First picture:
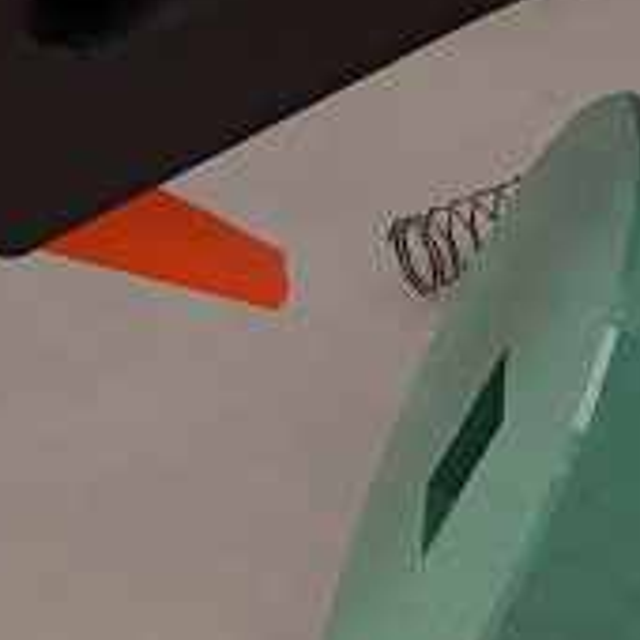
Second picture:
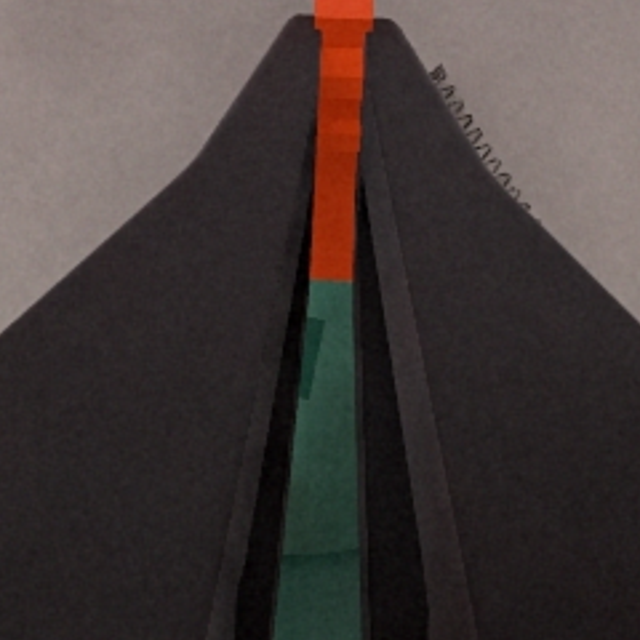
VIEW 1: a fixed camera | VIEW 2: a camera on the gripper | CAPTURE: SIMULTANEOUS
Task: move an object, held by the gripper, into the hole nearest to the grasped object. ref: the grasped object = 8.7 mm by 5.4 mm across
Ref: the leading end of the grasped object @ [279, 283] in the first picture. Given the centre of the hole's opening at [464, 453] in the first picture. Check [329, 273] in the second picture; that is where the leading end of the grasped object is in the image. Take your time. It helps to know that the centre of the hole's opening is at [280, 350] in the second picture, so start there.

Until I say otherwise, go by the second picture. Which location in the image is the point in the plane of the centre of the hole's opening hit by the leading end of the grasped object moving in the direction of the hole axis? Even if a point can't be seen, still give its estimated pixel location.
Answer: [311, 383]

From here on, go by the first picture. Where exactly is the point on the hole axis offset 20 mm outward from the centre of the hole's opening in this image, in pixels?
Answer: [164, 327]

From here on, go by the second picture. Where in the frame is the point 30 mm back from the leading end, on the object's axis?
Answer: [342, 35]

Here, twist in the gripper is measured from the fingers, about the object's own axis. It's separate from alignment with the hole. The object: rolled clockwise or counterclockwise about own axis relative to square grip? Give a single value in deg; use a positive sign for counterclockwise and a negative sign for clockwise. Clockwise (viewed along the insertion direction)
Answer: 1

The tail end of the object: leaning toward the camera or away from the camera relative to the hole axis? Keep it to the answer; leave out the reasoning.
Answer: toward

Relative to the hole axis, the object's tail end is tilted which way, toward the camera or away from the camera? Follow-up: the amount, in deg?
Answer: toward, 7 deg

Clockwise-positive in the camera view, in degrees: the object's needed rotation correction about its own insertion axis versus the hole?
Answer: 8°

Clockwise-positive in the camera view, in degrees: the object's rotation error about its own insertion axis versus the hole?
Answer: -8°

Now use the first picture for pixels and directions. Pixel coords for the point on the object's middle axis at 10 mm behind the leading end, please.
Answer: [137, 211]

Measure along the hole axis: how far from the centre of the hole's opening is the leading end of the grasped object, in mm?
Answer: 14.3 mm

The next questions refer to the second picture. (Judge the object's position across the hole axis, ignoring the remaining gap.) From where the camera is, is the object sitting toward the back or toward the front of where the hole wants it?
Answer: front

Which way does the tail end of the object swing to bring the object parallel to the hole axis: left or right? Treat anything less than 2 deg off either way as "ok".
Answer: right

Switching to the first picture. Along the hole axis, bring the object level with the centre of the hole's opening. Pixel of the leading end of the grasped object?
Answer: [491, 373]

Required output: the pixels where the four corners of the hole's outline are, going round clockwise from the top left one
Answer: [507, 345], [502, 421], [420, 563], [427, 484]

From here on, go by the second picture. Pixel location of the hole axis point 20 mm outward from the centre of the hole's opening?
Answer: [304, 197]

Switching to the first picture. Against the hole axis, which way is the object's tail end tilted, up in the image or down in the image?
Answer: up

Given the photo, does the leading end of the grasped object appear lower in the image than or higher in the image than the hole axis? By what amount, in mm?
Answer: higher, 5.2 mm

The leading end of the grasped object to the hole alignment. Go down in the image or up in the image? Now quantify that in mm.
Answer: down, 5.2 mm
